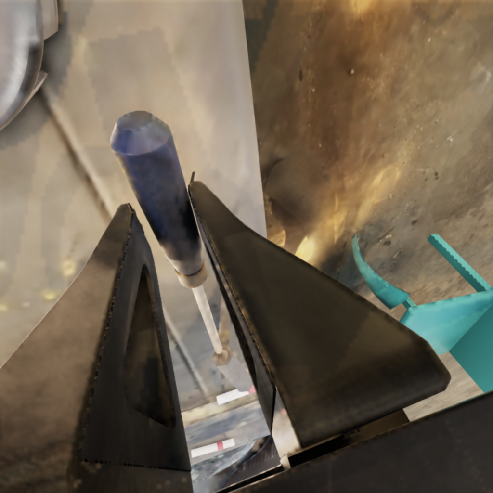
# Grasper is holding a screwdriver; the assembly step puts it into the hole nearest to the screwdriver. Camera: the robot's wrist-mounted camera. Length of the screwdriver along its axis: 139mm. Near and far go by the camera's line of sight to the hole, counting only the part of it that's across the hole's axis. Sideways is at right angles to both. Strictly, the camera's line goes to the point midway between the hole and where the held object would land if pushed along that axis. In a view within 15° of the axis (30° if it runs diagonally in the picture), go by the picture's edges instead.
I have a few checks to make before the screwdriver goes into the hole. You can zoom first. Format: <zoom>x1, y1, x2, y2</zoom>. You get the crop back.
<zoom>170, 300, 270, 400</zoom>
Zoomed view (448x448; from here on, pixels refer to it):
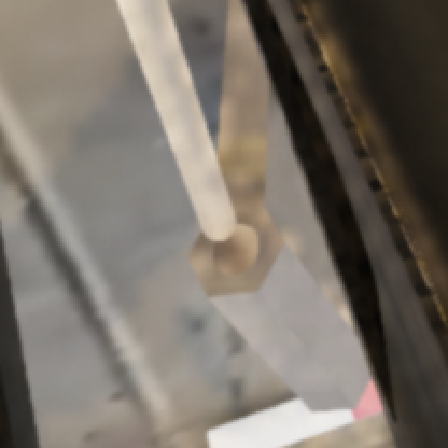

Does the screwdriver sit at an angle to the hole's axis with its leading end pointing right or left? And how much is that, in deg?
Left, 7°

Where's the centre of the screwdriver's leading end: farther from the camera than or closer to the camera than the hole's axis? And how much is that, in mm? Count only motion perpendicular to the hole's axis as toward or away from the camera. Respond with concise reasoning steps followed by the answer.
Leading end at x=219, y=225, hole at x=235, y=249
Gap along the axis ≈ 2.8 mm
Pushed straight in, it lands at x=227, y=234
Its miss has a component of 16.7 px farther from the camera
Scale that way ≈ 6.75 px/mm
Offset = 16.7 / 6.75 = 2.5 mm
=> Farther, 2.5 mm

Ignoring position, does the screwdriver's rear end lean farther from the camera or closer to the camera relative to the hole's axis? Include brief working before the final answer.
If it were straight, the screwdriver would be seen about 33° from end-on
It's seen about 22° from end-on
Its rear end leans 33 - 22 = 11° closer to the camera, so its leading end points farther from the camera
=> Closer

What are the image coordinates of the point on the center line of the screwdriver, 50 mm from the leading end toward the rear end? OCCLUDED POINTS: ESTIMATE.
x=153, y=44

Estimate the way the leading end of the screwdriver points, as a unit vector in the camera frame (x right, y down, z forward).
[0.06, 0.62, 0.78]

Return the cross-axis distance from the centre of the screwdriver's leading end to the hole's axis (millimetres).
2.5 mm
